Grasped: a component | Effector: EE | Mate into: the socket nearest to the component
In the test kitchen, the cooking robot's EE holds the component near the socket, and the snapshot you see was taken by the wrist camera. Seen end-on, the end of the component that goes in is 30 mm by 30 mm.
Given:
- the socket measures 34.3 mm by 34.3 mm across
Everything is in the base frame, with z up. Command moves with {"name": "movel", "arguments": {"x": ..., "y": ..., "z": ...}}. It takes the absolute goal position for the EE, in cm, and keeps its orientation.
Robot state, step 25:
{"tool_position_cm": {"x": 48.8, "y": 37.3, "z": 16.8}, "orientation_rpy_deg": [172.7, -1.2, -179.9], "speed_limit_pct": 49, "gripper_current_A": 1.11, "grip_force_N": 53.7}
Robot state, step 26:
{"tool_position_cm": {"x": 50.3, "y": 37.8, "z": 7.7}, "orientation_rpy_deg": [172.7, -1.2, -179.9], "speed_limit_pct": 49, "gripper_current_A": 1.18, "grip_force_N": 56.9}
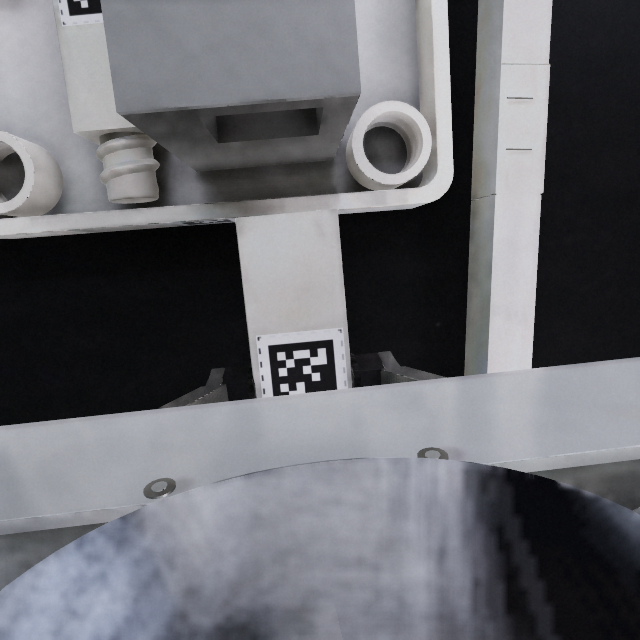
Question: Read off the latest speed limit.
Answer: 49%
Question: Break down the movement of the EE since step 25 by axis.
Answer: {"x": 1.5, "y": 0.5, "z": -9.1}
